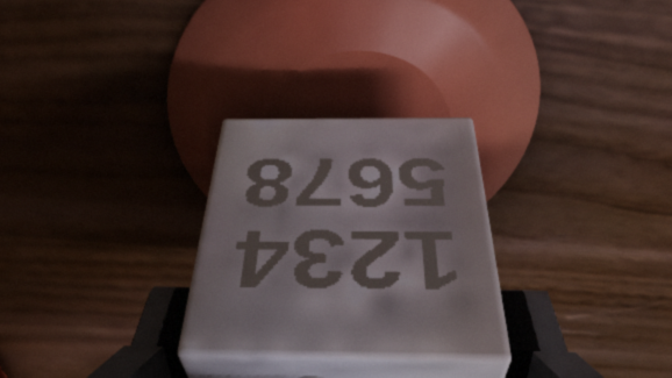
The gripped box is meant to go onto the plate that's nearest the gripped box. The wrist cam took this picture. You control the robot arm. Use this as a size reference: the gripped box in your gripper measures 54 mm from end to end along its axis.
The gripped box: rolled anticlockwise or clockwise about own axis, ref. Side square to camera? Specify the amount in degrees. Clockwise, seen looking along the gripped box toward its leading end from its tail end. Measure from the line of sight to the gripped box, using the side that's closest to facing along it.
anticlockwise, 1.4°

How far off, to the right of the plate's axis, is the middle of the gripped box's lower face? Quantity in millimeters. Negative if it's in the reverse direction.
-2.7

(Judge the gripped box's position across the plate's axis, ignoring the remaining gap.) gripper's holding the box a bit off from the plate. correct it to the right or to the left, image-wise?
to the right

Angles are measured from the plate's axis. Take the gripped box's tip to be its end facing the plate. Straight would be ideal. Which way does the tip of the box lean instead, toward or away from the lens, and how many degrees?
Toward the lens, 12.4°

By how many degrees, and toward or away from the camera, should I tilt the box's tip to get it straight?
12.4 degrees, away from the camera.

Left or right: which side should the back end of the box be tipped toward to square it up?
Right

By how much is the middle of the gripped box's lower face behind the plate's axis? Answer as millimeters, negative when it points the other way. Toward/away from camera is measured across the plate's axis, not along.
+3.7

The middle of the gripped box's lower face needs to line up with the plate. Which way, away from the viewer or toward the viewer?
toward

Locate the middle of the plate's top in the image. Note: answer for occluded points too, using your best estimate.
(354, 139)

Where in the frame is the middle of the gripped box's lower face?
(348, 195)

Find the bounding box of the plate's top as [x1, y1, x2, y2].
[246, 38, 465, 222]

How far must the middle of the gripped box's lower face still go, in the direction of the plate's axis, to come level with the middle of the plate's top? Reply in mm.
18.3 mm

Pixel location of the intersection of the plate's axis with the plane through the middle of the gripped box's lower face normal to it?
(358, 182)

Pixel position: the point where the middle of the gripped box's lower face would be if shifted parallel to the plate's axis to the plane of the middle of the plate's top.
(345, 151)
